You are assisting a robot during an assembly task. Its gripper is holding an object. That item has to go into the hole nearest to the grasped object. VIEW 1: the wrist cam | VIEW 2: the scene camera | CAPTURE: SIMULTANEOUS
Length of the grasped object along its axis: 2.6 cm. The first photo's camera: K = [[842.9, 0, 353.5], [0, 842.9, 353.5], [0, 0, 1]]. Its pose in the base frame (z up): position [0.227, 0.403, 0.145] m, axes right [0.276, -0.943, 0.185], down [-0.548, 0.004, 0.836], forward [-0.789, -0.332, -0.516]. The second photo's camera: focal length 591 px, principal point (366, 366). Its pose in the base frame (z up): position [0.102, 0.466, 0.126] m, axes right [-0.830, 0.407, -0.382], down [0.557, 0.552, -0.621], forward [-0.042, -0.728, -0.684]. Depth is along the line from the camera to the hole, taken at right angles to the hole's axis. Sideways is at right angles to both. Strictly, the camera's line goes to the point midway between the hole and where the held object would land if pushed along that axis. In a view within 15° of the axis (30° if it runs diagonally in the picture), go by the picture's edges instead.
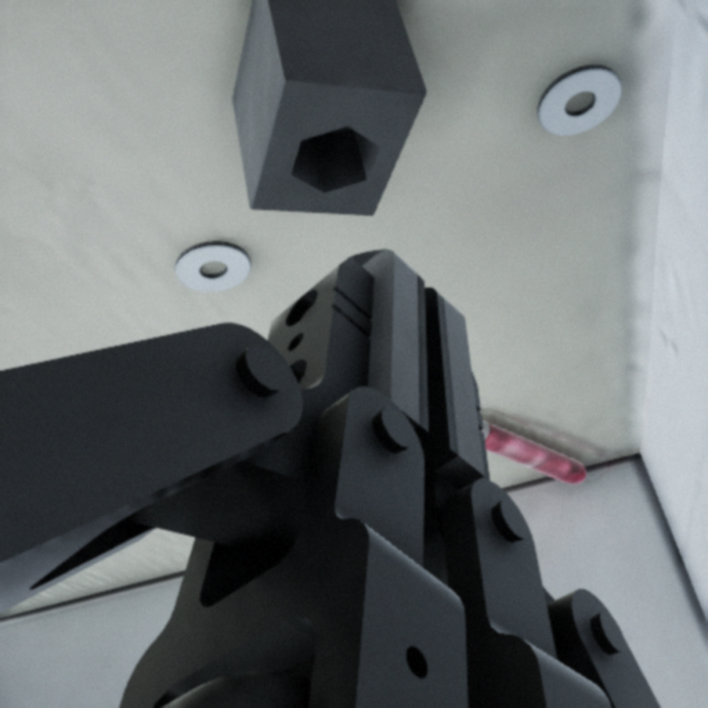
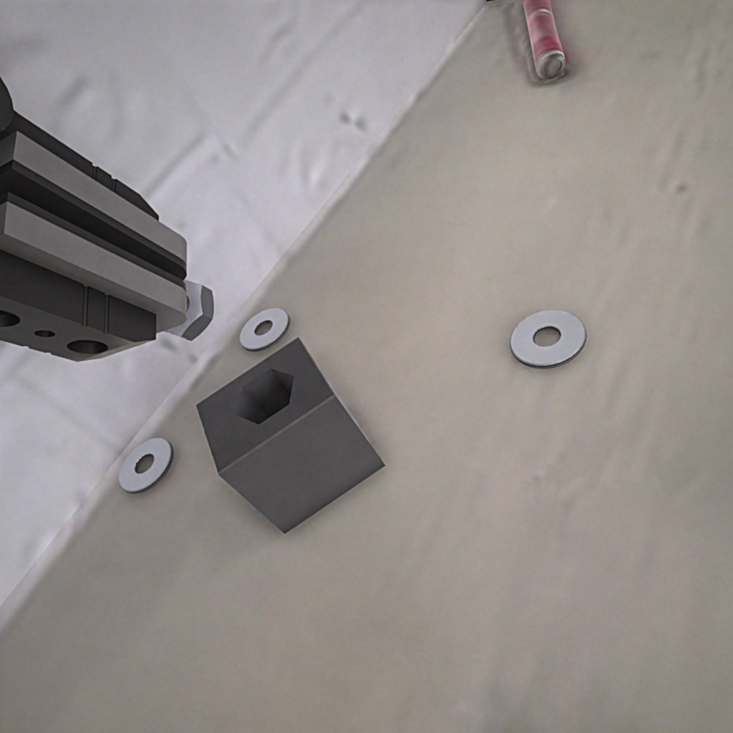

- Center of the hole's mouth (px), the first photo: (335, 161)
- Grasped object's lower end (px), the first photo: (376, 279)
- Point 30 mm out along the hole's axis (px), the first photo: (366, 287)
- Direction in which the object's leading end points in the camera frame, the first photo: [0.04, -0.62, 0.78]
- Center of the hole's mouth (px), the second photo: (264, 395)
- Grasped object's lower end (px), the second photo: (192, 313)
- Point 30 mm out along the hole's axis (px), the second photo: (193, 311)
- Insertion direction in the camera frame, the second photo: [0.38, 0.62, 0.68]
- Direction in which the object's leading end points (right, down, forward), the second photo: [0.45, 0.25, 0.86]
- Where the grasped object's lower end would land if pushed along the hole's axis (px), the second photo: (260, 392)
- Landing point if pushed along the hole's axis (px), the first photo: (345, 159)
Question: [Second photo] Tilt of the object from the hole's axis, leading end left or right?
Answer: Right
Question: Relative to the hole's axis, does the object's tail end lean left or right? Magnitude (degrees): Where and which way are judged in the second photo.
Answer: Left, 18.3°
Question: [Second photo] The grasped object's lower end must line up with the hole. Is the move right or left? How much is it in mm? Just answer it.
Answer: Right, 0.3 mm
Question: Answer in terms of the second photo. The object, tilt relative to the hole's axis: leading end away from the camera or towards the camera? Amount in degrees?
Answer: Away, 15.4°
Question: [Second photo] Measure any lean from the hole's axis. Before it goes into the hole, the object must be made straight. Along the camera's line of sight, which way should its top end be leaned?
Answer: Away from the camera
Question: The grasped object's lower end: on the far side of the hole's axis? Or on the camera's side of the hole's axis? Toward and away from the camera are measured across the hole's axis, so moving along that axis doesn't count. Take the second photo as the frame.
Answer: Far side
